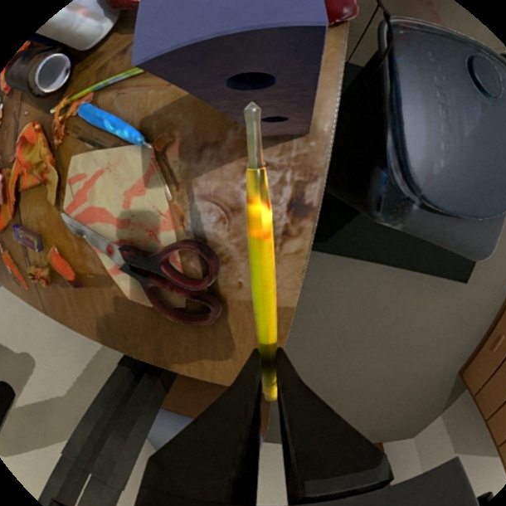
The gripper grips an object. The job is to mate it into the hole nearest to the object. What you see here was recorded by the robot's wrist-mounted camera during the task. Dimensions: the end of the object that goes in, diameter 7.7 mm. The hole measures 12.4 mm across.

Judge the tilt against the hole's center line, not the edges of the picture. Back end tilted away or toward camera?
away
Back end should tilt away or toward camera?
toward
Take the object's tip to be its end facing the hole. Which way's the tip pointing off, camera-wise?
Toward the camera.
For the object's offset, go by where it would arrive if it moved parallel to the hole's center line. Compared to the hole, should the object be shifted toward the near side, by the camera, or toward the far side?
Toward the near side, 3 mm.
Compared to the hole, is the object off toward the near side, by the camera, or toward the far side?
Toward the far side, 3 mm.
